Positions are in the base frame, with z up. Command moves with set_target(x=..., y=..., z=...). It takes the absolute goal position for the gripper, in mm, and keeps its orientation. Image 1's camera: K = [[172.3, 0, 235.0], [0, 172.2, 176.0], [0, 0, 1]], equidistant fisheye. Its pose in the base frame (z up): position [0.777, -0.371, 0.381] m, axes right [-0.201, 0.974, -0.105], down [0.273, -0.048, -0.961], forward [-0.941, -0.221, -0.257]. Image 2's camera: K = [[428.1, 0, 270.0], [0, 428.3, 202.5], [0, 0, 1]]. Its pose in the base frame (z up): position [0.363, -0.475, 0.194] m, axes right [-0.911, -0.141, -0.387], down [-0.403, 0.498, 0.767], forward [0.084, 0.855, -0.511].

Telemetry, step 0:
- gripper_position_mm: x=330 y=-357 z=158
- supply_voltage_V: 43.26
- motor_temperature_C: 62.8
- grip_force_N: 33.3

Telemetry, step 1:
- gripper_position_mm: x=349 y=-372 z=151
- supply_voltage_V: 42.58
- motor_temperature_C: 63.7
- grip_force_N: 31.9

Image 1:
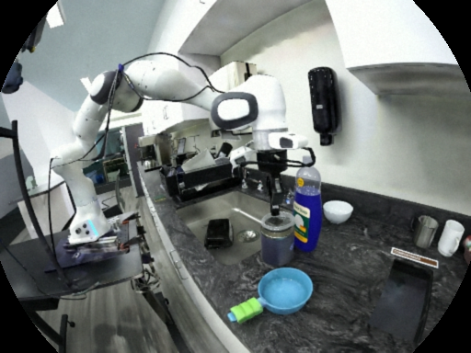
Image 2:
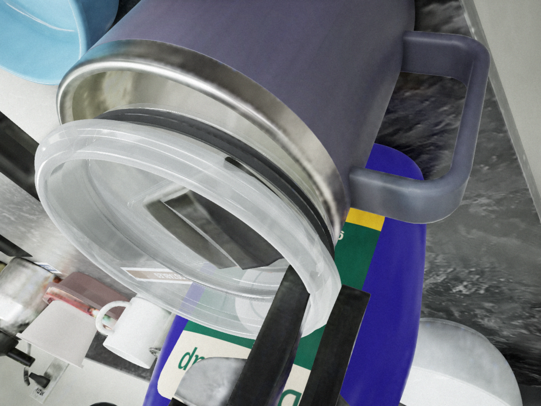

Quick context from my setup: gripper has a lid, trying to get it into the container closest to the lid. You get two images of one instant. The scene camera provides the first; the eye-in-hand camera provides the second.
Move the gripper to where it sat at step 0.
set_target(x=330, y=-357, z=158)

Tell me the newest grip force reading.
31.9 N

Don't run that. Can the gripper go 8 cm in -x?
set_target(x=269, y=-372, z=151)
